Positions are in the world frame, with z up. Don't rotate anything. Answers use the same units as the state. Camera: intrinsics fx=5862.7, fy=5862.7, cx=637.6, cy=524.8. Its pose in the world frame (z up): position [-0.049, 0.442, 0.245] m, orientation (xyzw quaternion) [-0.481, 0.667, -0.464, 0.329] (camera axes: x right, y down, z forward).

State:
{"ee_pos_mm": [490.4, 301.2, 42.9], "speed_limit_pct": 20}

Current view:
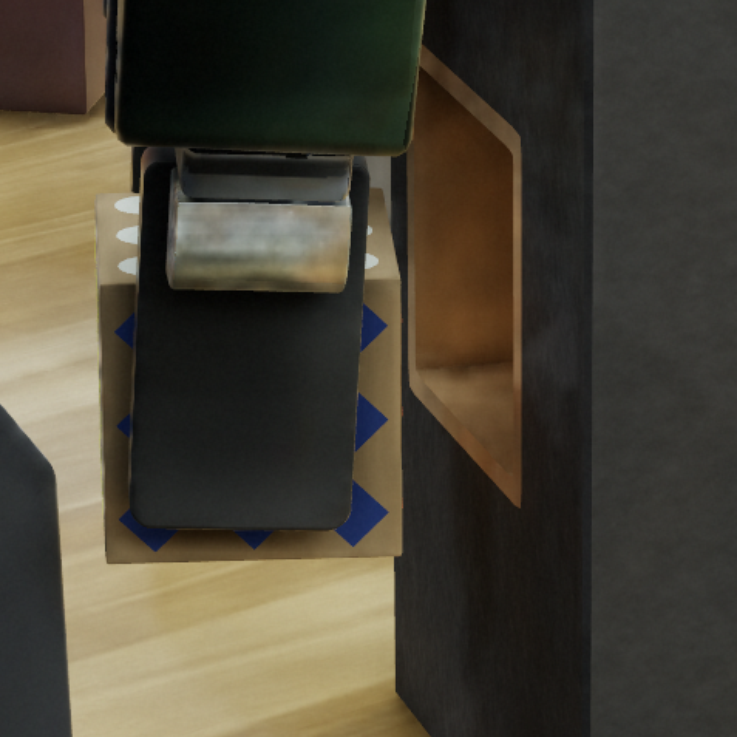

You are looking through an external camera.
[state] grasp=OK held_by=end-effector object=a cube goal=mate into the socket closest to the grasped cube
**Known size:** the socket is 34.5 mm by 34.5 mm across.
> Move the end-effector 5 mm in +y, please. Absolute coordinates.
[490.4, 306.2, 42.9]

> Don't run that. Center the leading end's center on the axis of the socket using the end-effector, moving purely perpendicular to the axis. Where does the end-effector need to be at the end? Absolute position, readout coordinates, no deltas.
[500.8, 301.2, 49.5]
